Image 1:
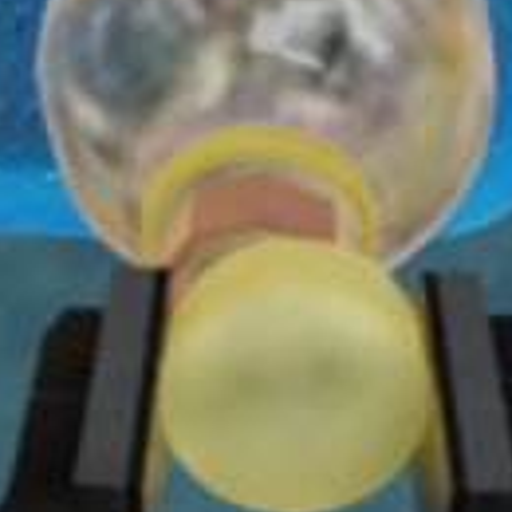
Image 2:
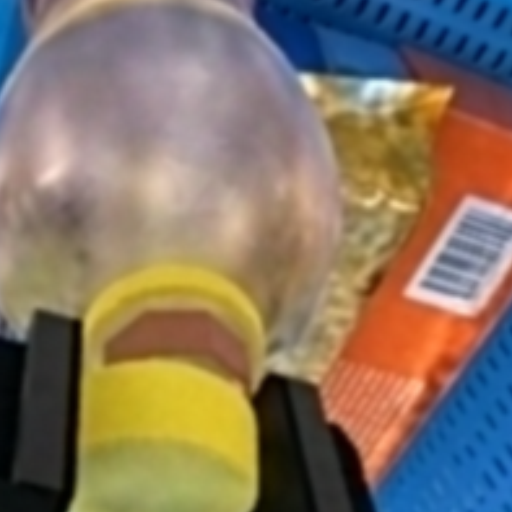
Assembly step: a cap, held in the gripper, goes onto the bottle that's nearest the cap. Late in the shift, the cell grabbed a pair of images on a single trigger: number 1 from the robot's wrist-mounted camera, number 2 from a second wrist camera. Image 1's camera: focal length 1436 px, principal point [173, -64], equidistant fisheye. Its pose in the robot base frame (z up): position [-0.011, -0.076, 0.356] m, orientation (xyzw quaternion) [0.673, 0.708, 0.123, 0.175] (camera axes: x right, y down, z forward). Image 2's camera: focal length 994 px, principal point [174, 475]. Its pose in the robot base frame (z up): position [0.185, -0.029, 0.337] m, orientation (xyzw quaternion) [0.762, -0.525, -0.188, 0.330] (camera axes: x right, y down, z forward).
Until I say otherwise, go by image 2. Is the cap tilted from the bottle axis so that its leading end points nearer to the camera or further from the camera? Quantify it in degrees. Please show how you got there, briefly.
If it were straight, the cap would be seen about 41° from end-on
It's seen about 54° from end-on
Its back end leans 54 - 41 = 13° further from the camera, so its leading end points nearer to the camera
Answer: 13° nearer
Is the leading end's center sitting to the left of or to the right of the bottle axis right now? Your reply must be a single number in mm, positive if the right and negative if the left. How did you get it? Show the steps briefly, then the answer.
Leading end at [154, 420], bottle at [177, 407]
Gap along the axis ≈ 6.7 mm
Pushed straight on, it lands at [152, 390]
Its miss has a component of 23.6 px to the left
Scale that way ≈ 6.61 px/mm
Offset = 23.6 / 6.61 = 3.6 mm
Answer: -3.6
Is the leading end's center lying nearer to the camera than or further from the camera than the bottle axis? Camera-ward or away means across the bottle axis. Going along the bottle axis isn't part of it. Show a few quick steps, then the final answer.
Image 2: leading end at [154, 420], bottle at [177, 407]
Image 1: leading end at [294, 350], bottle at [255, 299]
Let g be the gap along the axis, d the offset away from image 2's camera, and s the offset to the right in image 2
s ≈ -3.6 mm
In image 2 it looks 1.5 mm out along the axis: 0.65 g + 0.76 d + 0.01 s = 1.5
In image 1 it looks 5.7 mm out along the axis: 0.62 g - 0.71 d + 0.32 s = 5.7
Solving: g = 6.8 mm, d = -3.8 mm
Answer: Nearer
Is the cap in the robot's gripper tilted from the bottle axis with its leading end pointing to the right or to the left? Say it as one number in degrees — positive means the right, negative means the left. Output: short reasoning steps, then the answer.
Leading end at [154, 420]
10 mm back along its center line: [151, 477]
If it were straight, that would be at [157, 467]
The difference has a component of 6.8 px to the left
At about 7.2 px/mm, that's 6.8 / 7.2 = 0.9 mm
Its back end leans asin(0.9 / 10) = 5° that way, so its leading end points to the right
Answer: 5
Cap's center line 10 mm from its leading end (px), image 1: [294, 391]
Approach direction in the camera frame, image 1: [0.08, -0.41, 0.91]
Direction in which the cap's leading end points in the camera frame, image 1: [0.08, -0.18, 0.98]
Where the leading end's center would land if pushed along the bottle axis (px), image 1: [295, 314]
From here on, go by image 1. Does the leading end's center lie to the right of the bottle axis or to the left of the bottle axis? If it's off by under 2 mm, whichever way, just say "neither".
Right
